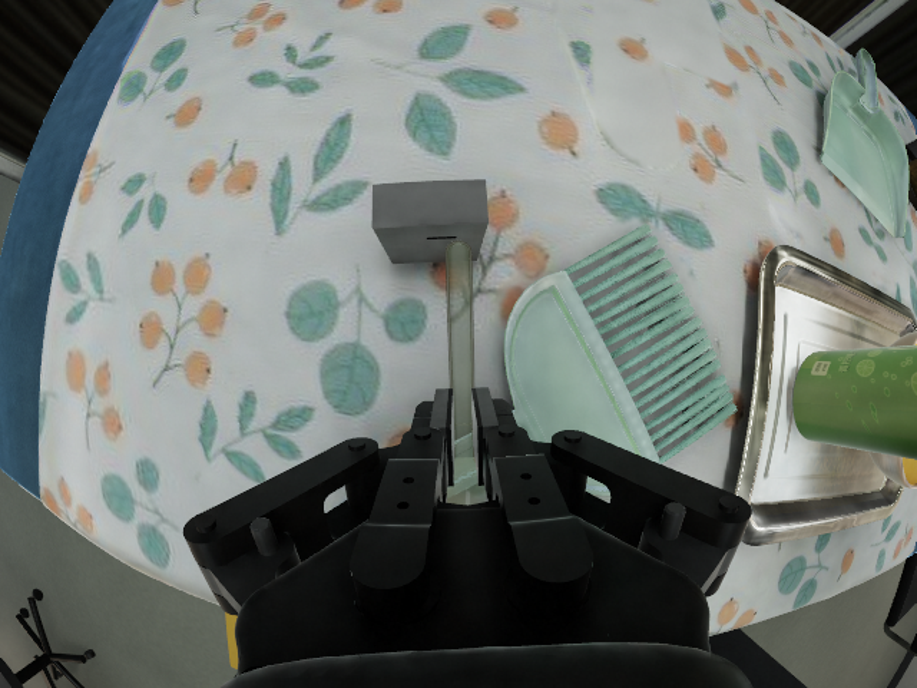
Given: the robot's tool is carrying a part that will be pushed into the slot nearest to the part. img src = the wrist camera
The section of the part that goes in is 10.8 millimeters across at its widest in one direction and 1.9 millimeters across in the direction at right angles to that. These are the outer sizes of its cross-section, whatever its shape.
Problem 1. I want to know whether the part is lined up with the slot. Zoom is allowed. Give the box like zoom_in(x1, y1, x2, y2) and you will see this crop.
zoom_in(360, 190, 510, 340)
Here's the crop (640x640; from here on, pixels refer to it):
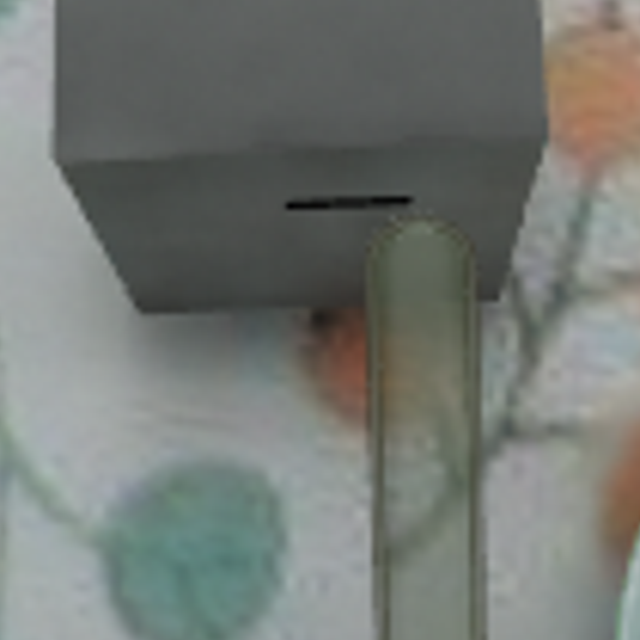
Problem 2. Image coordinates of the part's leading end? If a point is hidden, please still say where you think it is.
(419, 215)
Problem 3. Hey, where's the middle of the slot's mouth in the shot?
(348, 203)
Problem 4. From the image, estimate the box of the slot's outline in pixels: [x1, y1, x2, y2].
[284, 196, 412, 209]
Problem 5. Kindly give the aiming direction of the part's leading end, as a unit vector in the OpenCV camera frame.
[-0.03, -1.00, 0.02]
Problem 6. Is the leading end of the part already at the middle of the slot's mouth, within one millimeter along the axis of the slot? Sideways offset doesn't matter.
Yes
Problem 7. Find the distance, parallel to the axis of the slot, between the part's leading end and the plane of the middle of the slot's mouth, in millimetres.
0.0 mm
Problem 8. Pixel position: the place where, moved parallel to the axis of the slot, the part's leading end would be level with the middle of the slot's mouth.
(419, 214)
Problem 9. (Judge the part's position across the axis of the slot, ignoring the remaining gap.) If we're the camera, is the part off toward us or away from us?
away from us
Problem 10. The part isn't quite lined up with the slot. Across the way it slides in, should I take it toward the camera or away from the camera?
toward
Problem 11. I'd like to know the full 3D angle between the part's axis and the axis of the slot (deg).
1
